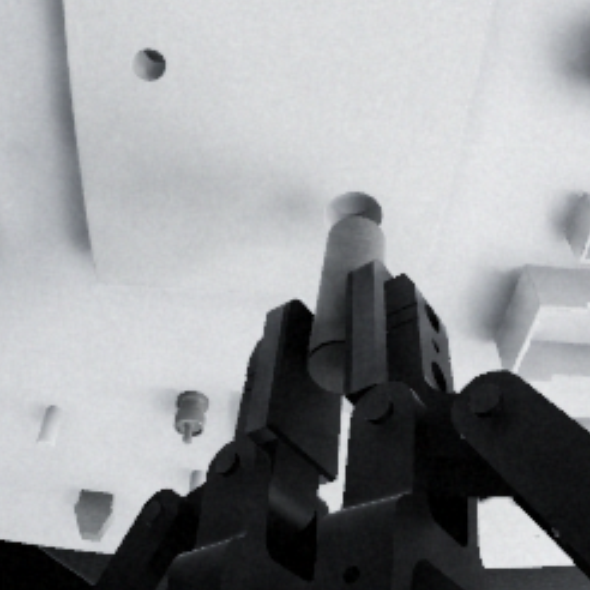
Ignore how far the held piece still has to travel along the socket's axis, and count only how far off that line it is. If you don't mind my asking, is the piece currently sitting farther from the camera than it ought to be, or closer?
closer
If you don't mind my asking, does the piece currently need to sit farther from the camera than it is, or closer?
farther
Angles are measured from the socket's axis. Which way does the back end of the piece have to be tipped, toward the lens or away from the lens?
Away from the lens
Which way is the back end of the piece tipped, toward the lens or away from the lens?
Toward the lens
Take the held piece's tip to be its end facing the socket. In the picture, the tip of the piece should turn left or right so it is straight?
left
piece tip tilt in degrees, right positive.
6
